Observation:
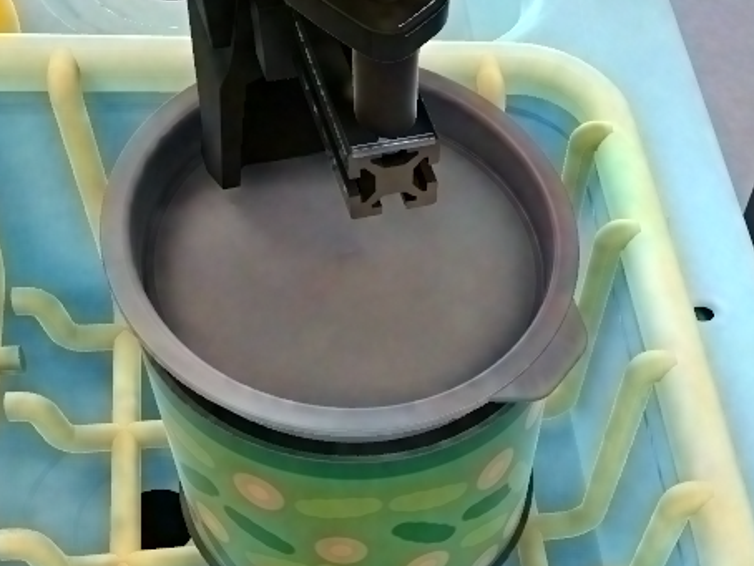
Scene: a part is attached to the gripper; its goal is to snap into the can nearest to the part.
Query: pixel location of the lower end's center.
[351, 269]
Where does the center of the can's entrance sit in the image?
[354, 287]
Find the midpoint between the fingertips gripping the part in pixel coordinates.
[299, 118]
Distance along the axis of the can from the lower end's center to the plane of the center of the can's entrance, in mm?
4 mm
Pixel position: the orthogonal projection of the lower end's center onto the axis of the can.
[353, 268]
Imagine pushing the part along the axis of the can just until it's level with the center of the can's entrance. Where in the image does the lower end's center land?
[352, 289]
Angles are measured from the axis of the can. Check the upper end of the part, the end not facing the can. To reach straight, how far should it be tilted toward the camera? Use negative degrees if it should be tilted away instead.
-5.2°
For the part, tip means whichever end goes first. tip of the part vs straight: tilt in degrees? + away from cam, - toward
+5.2°
